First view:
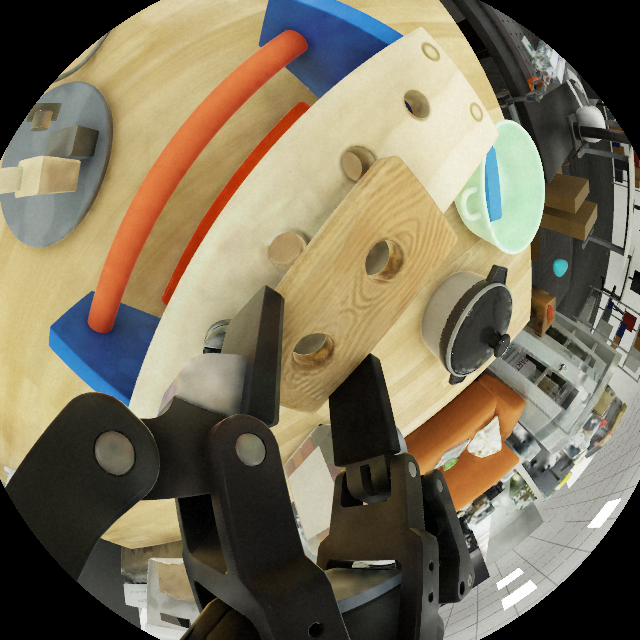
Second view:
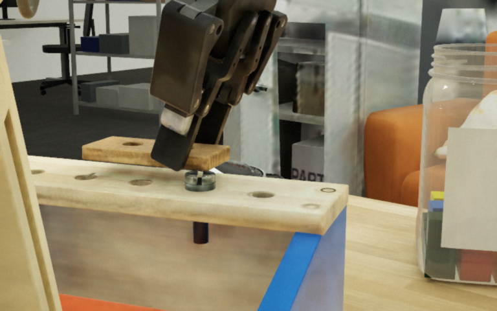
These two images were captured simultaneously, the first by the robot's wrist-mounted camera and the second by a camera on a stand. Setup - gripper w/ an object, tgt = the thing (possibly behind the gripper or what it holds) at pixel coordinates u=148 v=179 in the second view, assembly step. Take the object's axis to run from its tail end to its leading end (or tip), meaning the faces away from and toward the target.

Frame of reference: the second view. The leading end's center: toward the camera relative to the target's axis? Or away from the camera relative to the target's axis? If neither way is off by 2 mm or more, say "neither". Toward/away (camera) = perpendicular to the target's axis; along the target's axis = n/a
Away
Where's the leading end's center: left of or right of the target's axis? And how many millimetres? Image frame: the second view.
Right, 6 mm
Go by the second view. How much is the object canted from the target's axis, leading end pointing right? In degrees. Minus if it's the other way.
-1
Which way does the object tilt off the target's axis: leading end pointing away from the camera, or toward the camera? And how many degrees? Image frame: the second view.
Toward, 1°
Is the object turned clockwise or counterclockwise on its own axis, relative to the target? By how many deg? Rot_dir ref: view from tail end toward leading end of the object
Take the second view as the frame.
Counterclockwise, 1°
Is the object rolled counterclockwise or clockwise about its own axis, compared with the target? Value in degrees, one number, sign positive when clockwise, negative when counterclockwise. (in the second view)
-1
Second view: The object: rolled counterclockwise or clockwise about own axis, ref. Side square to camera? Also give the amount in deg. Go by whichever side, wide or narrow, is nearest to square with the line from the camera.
Clockwise, 26°
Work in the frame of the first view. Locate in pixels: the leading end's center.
[339, 295]
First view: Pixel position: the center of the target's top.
[305, 266]
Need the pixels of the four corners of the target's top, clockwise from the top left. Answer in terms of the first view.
[421, 25], [500, 135], [231, 469], [120, 434]
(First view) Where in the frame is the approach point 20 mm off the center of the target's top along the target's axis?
[323, 284]
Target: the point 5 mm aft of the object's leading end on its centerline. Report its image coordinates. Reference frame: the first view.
[345, 301]
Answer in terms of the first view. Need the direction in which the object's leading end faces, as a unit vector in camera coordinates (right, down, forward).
[-0.31, -0.46, 0.83]
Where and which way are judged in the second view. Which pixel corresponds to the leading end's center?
[156, 159]
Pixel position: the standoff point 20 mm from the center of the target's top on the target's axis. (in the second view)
[147, 149]
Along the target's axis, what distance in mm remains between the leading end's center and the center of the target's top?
11 mm
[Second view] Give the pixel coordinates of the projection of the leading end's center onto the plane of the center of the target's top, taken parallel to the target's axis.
[157, 175]
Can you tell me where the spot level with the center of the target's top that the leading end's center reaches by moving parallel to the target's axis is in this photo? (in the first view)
[329, 285]
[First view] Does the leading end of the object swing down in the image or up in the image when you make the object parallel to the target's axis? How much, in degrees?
Down, 1°
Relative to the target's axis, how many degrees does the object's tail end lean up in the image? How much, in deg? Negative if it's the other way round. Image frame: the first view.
-1
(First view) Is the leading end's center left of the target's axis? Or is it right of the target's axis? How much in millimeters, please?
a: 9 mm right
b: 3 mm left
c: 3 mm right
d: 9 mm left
a
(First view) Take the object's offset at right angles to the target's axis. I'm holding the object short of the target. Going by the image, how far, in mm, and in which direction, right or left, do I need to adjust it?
9 mm, left
